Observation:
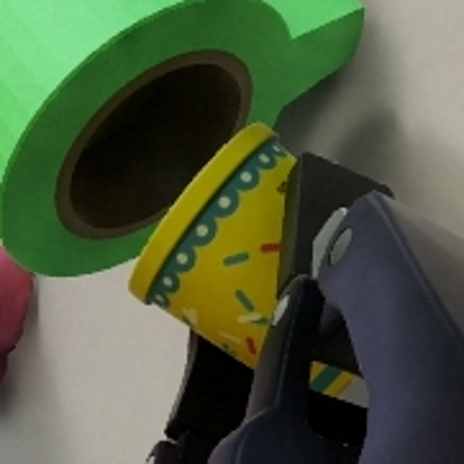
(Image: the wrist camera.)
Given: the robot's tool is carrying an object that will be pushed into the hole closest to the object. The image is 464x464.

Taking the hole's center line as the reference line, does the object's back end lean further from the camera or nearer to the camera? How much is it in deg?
further, 16°

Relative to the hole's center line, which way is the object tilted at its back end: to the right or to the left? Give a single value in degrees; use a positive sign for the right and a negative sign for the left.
9
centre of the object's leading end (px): [196, 208]
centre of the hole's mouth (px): [159, 151]
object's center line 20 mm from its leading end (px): [269, 265]
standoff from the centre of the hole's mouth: 17 mm
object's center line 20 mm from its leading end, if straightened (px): [255, 273]
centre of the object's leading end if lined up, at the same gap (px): [204, 200]
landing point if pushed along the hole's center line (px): [151, 158]
